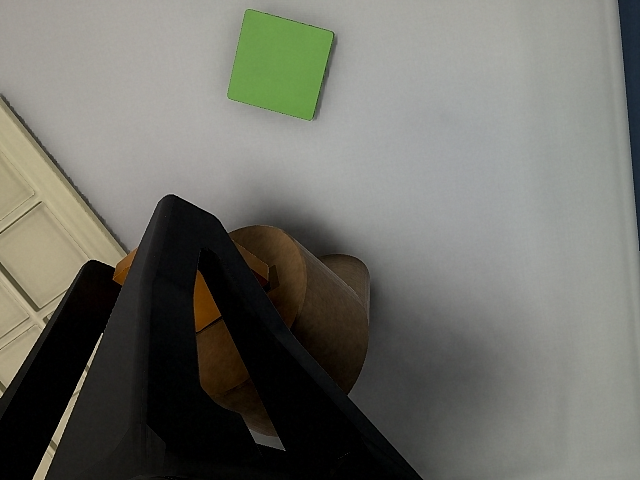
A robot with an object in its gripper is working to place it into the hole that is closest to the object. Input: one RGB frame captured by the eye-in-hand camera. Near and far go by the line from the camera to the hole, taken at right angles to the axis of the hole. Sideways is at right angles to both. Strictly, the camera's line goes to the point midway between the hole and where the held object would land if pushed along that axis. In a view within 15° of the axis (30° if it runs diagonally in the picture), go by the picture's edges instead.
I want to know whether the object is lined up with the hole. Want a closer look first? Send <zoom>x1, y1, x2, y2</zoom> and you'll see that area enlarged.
<zoom>150, 220, 330, 400</zoom>
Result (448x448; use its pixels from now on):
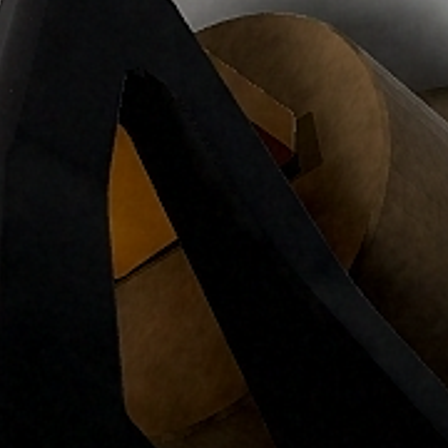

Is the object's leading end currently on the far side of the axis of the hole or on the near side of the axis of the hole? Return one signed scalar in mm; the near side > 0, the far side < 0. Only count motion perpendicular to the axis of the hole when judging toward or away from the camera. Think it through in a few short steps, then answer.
Leading end at [205, 201], hole at [189, 214]
Gap along the axis ≈ 2.9 mm
Pushed straight in, it lands at [224, 214]
Its miss has a component of 28.6 px to the near side
Scale that way ≈ 6.65 px/mm
Offset = 28.6 / 6.65 = 4.3 mm
So: 4.3

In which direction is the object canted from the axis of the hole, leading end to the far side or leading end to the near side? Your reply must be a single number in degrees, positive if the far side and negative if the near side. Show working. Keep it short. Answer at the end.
Leading end at [205, 201]
10 mm back along its center line: [127, 149]
If it were straight, that would be at [137, 155]
The difference has a component of 14.3 px to the far side
At about 6.61 px/mm, that's 14.3 / 6.61 = 2.2 mm
Its back end leans asin(2.2 / 10) = 13° that way, so its leading end points to the near side
So: -13

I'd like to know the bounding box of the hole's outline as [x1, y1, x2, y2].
[86, 127, 300, 298]

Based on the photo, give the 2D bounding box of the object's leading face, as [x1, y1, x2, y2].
[115, 117, 300, 282]

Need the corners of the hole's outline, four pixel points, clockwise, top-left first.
[86, 253], [291, 127], [300, 172], [90, 298]

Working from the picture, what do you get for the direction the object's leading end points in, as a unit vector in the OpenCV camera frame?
[0.67, 0.53, 0.51]

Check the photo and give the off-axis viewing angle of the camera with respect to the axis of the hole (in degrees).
50
